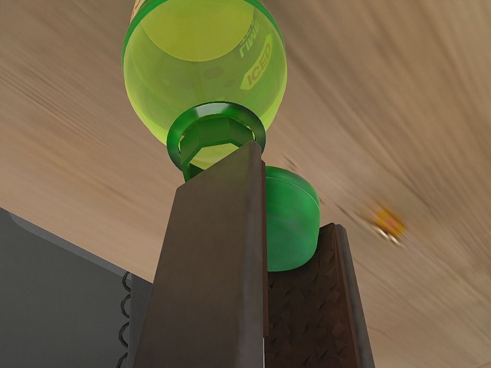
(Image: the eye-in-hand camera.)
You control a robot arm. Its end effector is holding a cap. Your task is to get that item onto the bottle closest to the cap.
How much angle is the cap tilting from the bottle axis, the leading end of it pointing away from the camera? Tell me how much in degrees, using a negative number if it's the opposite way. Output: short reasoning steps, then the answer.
Leading end at [268, 200]
10 mm back along its center line: [262, 229]
If it were straight, that would be at [274, 226]
The difference has a component of 2.0 px farther from the camera
At about 2.43 px/mm, that's 2.0 / 2.43 = 0.8 mm
Its rear end leans asin(0.8 / 10) = 5° that way, so its leading end points closer to the camera
So: -5
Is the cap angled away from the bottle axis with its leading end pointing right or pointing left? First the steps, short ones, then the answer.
Leading end at [268, 200]
10 mm back along its center line: [262, 229]
If it were straight, that would be at [274, 226]
The difference has a component of 11.8 px left
At about 3.73 px/mm, that's 11.8 / 3.73 = 3.2 mm
Its rear end leans asin(3.2 / 10) = 19° that way, so its leading end points right
So: right
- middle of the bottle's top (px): [221, 171]
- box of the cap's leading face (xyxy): [217, 165, 320, 229]
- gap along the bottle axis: 14.6 mm
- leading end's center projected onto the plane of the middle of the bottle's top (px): [259, 166]
